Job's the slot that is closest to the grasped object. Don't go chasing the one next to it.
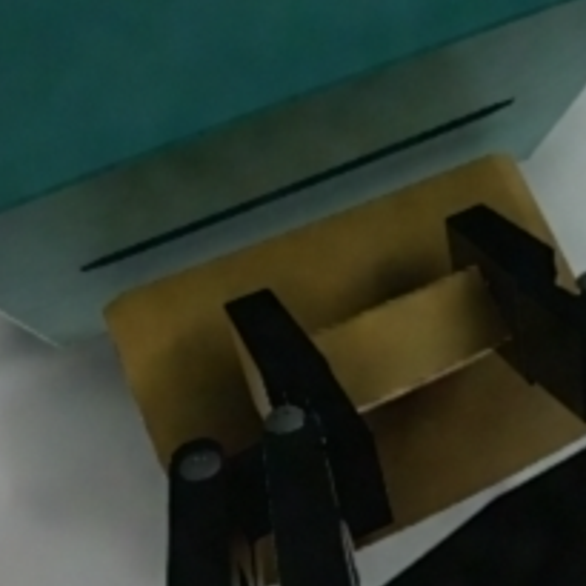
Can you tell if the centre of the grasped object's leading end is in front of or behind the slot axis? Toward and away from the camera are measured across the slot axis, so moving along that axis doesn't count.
Behind

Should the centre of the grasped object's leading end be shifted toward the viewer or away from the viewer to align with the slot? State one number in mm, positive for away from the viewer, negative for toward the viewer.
-7.6

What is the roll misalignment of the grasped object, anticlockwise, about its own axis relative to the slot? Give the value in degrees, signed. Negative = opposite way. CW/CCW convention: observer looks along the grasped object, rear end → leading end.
-3.9

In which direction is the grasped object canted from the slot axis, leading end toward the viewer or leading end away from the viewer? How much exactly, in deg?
0.9° away
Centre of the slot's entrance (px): [307, 182]
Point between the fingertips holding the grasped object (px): [374, 309]
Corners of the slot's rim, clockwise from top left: [77, 266], [517, 94], [509, 107], [84, 274]
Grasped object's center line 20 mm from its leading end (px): [368, 340]
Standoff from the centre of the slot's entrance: 4.4 mm
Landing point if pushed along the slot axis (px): [304, 199]
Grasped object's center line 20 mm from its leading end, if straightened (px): [368, 340]
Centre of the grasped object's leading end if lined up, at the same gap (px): [319, 209]
